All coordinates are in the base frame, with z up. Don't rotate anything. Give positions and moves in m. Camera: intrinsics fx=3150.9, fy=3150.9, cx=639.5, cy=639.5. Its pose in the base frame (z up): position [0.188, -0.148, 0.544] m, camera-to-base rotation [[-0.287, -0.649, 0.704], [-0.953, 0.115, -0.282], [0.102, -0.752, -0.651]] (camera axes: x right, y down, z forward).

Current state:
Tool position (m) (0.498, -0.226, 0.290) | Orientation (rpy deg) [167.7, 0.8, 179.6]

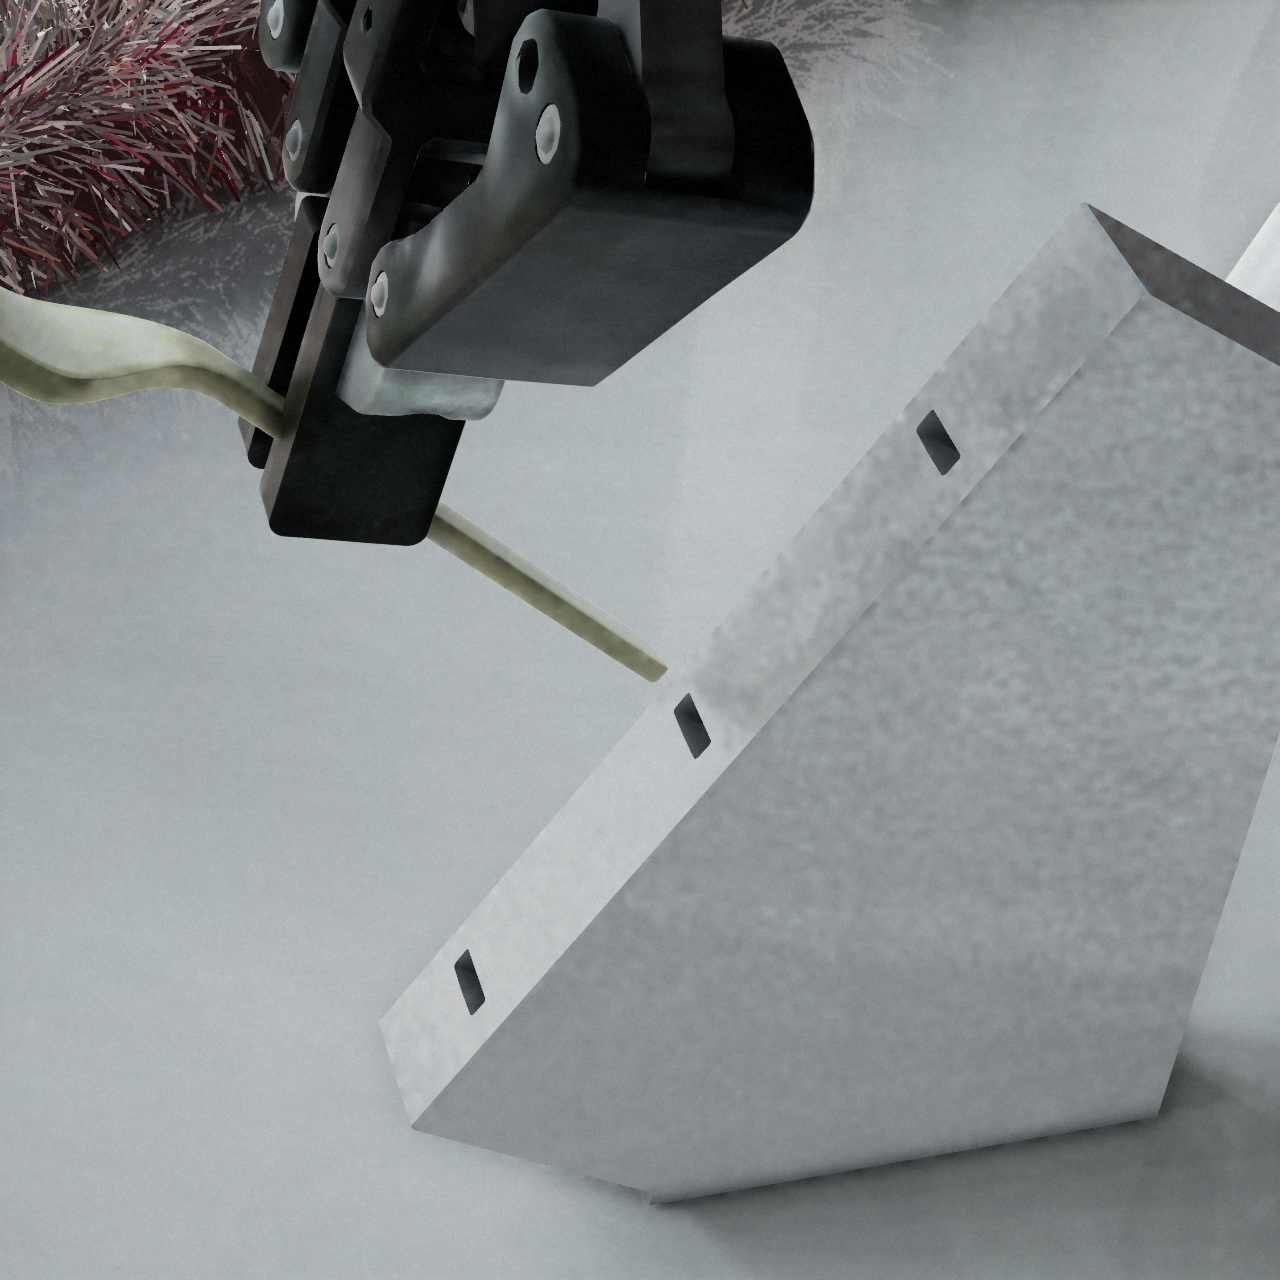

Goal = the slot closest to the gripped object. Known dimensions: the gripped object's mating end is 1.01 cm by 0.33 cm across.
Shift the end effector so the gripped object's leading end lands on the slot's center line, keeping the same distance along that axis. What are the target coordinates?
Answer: (0.493, -0.224, 0.286)
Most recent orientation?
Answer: [167.7, 0.8, 179.6]
